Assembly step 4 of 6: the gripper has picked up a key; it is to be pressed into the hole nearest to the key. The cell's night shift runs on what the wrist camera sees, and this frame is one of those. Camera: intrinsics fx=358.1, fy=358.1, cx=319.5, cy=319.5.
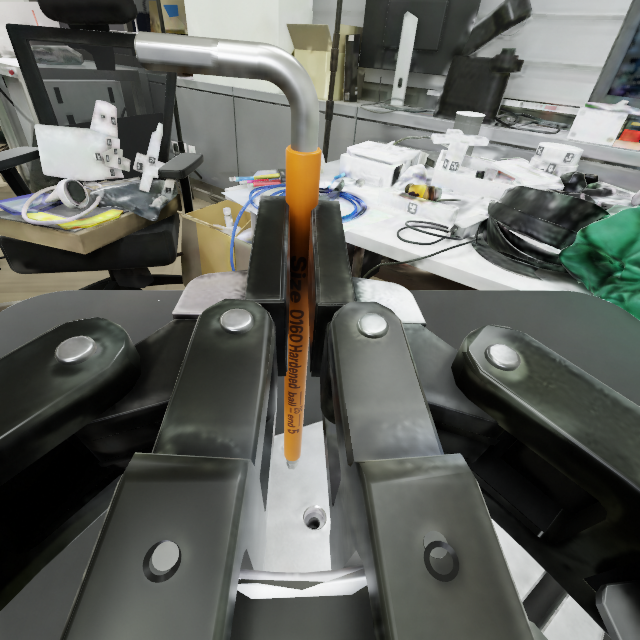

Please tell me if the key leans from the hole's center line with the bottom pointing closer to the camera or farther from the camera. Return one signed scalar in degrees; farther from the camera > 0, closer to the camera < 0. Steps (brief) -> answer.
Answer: If it were straight, the key would be seen about 31° from end-on
It's seen about 26° from end-on
Its rear end leans 31 - 26 = 5° closer to the camera, so its bottom points farther from the camera
Final answer: 5
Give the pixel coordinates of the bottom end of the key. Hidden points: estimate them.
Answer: (292, 465)
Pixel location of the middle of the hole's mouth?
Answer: (314, 517)
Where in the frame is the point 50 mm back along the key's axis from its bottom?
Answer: (294, 402)
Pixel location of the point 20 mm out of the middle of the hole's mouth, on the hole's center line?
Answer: (317, 498)
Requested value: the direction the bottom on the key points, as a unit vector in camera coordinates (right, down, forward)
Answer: [-0.07, 0.75, 0.66]
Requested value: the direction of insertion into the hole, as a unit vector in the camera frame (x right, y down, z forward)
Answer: [-0.07, 0.80, 0.59]
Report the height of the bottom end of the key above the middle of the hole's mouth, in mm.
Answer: 46.3 mm
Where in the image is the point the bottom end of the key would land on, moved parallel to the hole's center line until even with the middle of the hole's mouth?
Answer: (290, 513)
